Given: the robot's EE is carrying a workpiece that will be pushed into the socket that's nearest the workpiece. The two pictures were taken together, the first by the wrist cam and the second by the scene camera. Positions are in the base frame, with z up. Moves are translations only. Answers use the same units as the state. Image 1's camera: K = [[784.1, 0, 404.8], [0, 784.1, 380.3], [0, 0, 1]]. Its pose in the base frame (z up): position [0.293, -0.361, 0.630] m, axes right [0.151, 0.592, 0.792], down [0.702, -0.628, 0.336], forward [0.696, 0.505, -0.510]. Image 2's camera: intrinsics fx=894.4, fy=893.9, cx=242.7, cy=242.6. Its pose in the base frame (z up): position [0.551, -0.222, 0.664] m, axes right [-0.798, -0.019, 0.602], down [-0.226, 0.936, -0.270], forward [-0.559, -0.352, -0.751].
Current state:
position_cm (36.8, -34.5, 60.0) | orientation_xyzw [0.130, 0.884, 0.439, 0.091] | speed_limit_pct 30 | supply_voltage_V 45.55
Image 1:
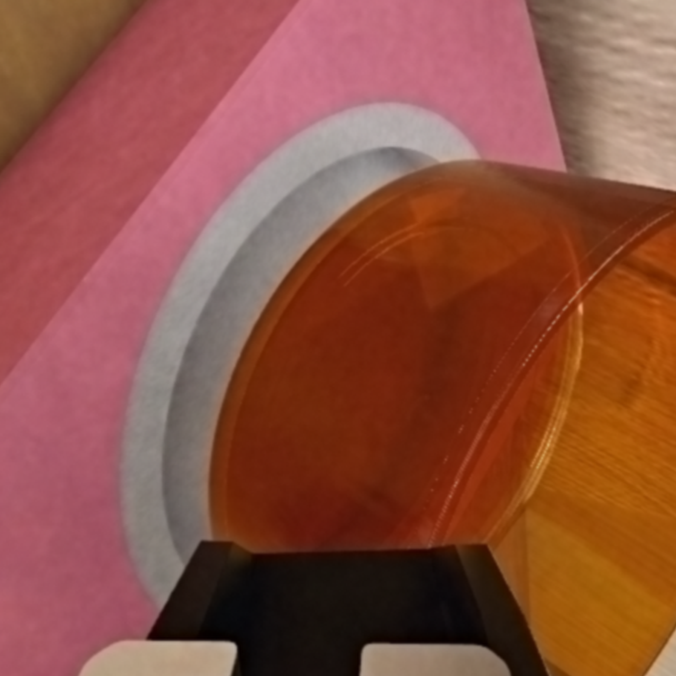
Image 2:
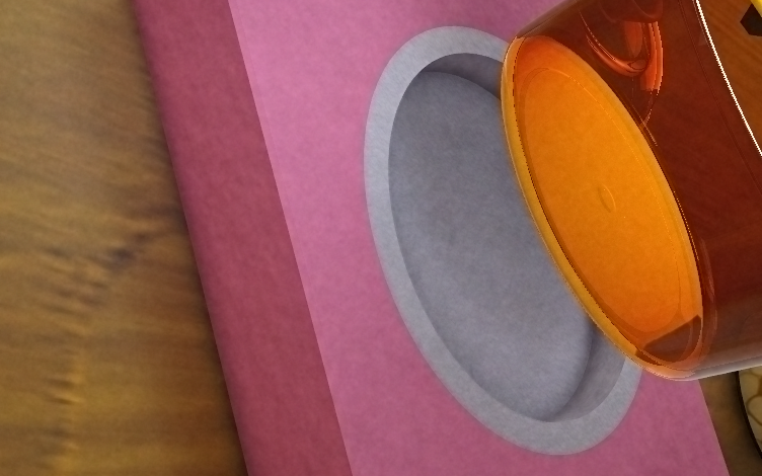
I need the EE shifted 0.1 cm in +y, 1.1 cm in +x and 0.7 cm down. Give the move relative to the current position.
(1.1, 0.1, -0.7)
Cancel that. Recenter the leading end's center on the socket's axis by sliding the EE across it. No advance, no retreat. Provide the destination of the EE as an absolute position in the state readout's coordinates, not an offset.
(37.4, -34.2, 60.0)
